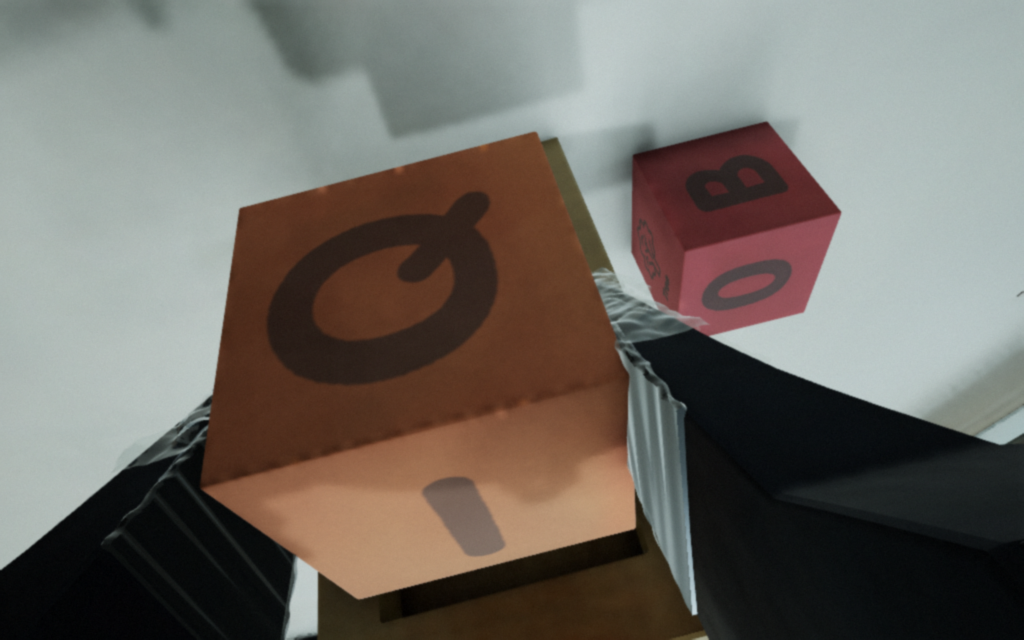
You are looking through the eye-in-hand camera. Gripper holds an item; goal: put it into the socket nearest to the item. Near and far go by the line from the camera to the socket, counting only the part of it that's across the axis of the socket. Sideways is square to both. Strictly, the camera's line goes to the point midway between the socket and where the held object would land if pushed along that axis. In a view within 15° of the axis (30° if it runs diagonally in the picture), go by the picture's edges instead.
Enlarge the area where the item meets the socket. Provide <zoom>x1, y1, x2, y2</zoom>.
<zoom>240, 80, 800, 640</zoom>
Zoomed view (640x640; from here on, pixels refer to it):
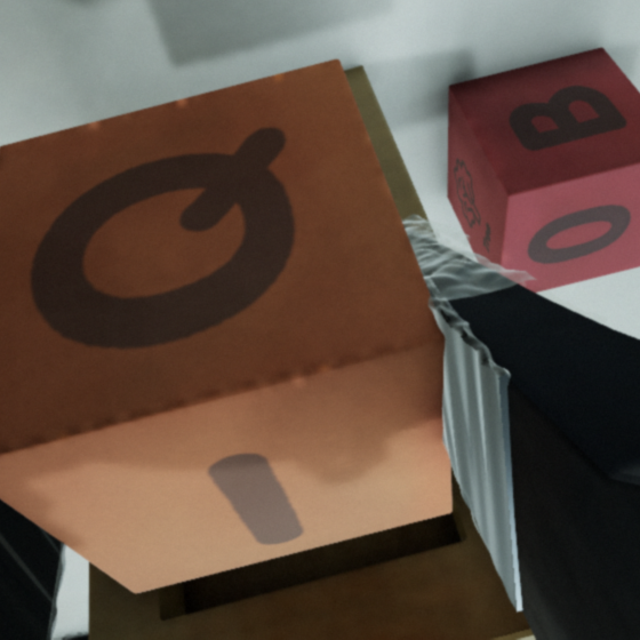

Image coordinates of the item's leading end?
(268, 412)

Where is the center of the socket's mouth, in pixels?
(286, 438)

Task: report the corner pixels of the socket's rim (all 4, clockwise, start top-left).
(145, 360), (384, 294), (468, 539), (160, 622)

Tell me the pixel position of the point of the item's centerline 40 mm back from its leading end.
(202, 271)

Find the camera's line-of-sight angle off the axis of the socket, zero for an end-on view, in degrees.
27°

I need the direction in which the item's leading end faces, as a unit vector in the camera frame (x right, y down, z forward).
[0.17, 0.61, 0.77]

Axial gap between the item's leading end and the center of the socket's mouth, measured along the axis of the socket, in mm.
17 mm

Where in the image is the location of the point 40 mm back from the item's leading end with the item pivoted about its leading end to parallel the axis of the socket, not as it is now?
(197, 274)

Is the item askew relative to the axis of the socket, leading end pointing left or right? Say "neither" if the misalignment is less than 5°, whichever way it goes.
neither

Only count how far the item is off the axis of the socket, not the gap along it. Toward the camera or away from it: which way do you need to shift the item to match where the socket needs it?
Away

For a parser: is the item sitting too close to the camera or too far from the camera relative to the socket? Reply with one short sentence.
It is too close to the camera.

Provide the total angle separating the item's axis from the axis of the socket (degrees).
1°
